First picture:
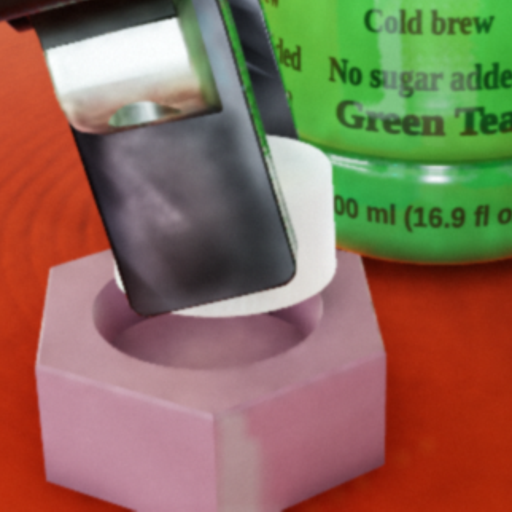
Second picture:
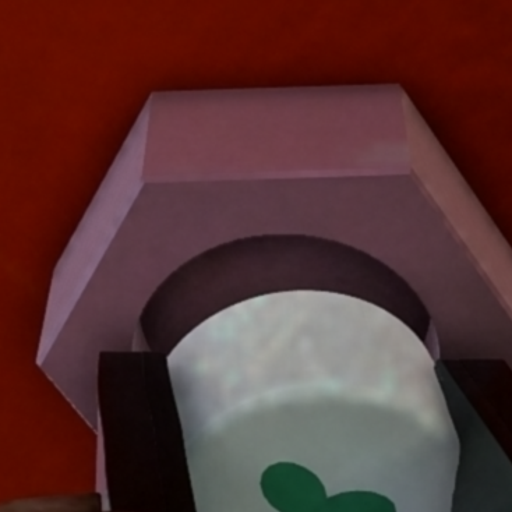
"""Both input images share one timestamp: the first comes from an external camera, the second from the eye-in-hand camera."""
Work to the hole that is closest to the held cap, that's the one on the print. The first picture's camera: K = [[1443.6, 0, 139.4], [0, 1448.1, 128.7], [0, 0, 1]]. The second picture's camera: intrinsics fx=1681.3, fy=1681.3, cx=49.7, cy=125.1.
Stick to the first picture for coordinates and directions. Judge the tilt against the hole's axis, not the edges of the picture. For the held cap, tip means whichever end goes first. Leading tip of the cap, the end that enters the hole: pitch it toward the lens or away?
Away

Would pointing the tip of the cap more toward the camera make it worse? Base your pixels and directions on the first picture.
Yes

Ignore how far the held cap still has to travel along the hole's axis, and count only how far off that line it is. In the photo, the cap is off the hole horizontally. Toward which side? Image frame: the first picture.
The right side

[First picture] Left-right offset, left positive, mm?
-2.7 mm

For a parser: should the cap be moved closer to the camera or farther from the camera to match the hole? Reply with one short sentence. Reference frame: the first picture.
It should be moved closer to the camera.
